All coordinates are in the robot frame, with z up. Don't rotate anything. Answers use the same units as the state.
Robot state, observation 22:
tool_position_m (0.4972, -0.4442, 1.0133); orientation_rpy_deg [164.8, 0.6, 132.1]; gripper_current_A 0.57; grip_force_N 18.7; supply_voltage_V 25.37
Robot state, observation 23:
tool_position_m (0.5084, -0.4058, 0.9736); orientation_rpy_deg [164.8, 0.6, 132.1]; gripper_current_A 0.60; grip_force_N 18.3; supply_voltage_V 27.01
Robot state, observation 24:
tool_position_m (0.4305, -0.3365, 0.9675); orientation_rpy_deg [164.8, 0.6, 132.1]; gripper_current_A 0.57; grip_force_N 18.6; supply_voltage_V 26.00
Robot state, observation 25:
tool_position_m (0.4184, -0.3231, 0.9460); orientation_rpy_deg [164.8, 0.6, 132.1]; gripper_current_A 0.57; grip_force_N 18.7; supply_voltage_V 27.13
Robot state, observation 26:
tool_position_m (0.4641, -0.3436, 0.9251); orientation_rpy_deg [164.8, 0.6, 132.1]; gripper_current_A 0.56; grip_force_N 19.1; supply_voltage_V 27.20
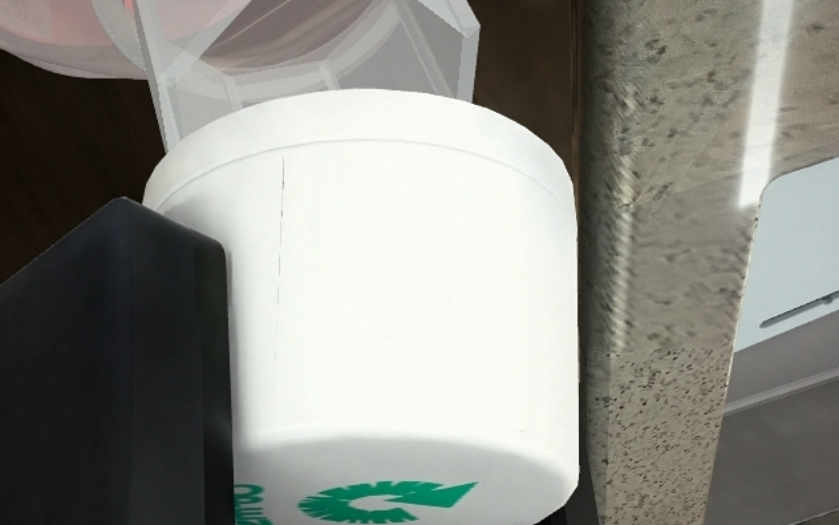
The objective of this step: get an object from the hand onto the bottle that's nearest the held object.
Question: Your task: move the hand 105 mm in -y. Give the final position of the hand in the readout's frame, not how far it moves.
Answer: (0.4641, -0.4486, 0.9251)

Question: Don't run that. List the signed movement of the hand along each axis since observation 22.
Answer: (-0.0331, 0.1006, -0.0882)

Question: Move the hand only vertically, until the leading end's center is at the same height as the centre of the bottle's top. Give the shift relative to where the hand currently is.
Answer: (0.0000, 0.0000, -0.0104)
